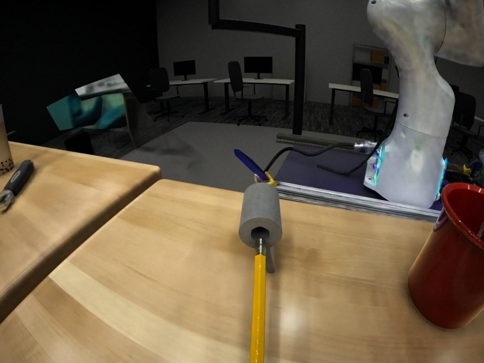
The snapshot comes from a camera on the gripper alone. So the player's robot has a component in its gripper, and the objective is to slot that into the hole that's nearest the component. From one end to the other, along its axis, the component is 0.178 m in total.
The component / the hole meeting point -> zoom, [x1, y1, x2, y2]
[210, 180, 310, 280]
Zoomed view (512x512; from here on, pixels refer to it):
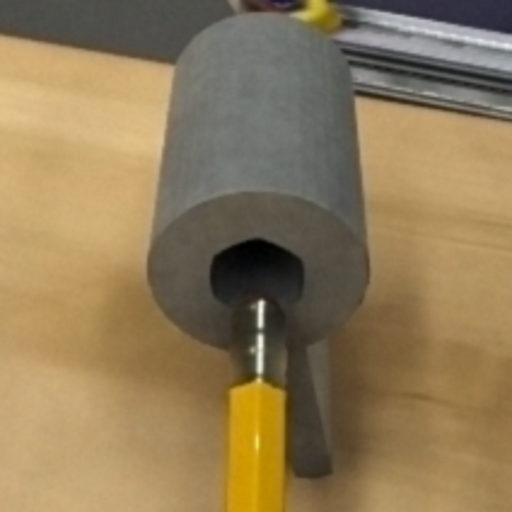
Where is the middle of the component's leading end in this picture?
(258, 306)
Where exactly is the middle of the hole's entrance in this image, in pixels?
(258, 277)
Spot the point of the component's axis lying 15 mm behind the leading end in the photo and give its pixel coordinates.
(256, 399)
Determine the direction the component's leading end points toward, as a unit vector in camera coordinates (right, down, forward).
[0.07, -0.60, 0.80]
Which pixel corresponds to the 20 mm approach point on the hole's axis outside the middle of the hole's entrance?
(254, 389)
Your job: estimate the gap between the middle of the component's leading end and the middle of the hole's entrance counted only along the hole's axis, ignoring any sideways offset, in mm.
2
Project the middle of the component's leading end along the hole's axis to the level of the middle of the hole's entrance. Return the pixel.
(258, 296)
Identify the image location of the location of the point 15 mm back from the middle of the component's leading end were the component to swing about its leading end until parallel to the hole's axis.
(256, 389)
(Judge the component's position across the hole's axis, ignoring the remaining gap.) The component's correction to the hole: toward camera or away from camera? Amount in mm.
Toward camera, 3 mm.
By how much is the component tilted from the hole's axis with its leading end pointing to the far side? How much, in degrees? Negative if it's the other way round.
-8
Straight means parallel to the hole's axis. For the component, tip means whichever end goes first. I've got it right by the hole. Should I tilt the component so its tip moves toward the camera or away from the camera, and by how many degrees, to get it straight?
Tip away from the camera, 8°
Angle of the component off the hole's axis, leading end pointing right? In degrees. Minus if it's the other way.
-1
